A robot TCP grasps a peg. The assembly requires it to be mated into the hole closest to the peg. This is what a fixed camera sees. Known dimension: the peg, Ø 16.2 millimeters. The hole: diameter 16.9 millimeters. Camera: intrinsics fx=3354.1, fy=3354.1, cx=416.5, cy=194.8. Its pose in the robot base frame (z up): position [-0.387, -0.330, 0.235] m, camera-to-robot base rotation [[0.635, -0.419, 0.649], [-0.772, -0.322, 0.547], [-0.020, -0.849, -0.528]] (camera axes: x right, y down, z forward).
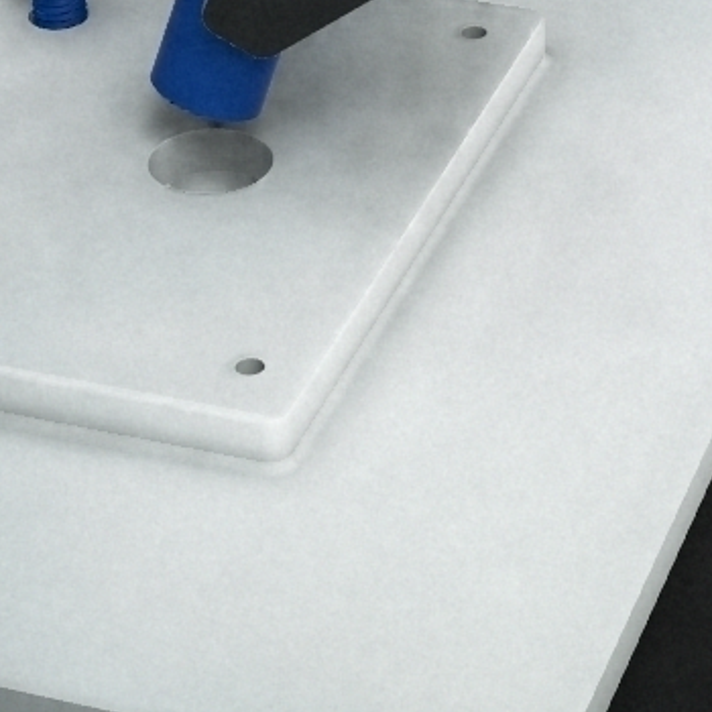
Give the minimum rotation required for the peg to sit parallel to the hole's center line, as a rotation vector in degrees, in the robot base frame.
[-11, -17, 0]
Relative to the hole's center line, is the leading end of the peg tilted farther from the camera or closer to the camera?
closer
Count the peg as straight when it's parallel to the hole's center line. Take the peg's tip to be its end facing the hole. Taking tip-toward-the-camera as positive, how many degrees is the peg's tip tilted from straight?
4.8 degrees
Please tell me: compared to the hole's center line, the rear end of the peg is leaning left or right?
right
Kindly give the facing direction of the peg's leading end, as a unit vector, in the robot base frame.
[-0.30, 0.19, -0.94]
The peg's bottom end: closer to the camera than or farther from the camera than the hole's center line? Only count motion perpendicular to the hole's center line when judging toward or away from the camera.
farther
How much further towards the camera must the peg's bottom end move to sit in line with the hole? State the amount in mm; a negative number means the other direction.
4.4
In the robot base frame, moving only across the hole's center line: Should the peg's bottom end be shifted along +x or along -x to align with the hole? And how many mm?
-x, 3.1 mm
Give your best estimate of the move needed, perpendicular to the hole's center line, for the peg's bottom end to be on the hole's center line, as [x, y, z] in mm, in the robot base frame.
[-3.1, -3.2, 0.0]
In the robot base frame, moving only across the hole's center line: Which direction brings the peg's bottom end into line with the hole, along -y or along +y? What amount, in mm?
-y, 3.2 mm
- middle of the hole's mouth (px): x=210, y=160
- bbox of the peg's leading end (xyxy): [149, 66, 261, 124]
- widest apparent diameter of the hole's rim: 124 px
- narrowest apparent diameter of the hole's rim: 64 px
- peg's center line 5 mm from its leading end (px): x=215, y=63
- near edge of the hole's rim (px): x=212, y=193
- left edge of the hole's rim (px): x=147, y=164
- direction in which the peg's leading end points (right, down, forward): [-0.32, 0.86, 0.41]
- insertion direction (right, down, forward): [0.02, 0.85, 0.53]
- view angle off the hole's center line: 58.9°
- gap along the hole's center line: 7.9 mm
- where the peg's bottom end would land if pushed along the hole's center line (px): x=208, y=144
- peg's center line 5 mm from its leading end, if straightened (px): x=203, y=63
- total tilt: 20.8°
